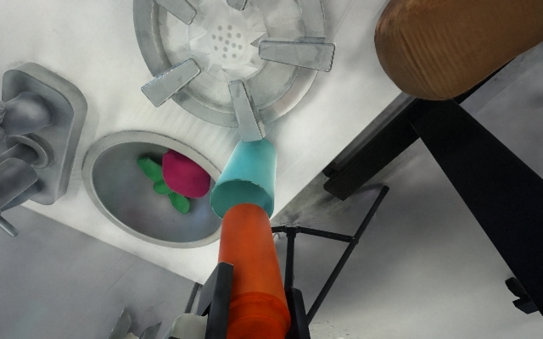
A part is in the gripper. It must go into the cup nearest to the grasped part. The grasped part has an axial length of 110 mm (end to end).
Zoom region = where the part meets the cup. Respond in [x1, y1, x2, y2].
[90, 99, 330, 339]
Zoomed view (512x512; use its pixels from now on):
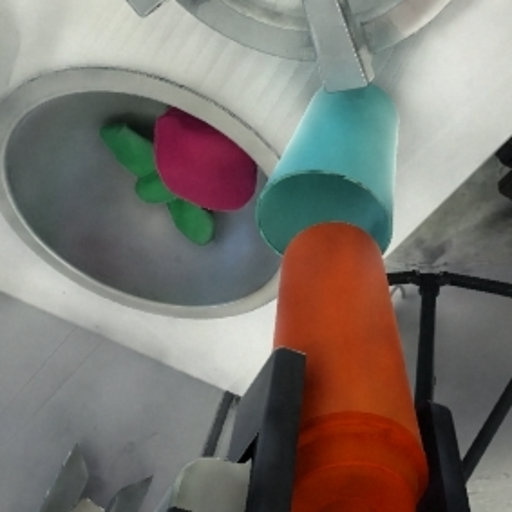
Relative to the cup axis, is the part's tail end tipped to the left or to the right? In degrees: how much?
right, 8°
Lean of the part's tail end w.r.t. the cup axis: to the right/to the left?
right
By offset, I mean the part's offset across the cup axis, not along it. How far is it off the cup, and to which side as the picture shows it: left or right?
6.3 mm to the right
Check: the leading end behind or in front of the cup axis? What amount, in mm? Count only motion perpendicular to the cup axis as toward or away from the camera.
behind, 7.3 mm
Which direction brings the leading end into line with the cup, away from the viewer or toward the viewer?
toward
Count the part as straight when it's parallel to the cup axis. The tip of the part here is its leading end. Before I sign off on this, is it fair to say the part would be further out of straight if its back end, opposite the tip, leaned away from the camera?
No
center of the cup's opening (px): (323, 225)
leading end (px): (332, 265)
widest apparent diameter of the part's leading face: 102 px
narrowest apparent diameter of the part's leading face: 87 px
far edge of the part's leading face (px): (323, 307)
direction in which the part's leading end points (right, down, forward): [-0.11, -0.35, 0.93]
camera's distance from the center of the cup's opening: 20.3 cm
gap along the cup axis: 9.5 mm
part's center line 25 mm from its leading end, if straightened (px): (317, 327)
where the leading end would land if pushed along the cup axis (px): (337, 244)
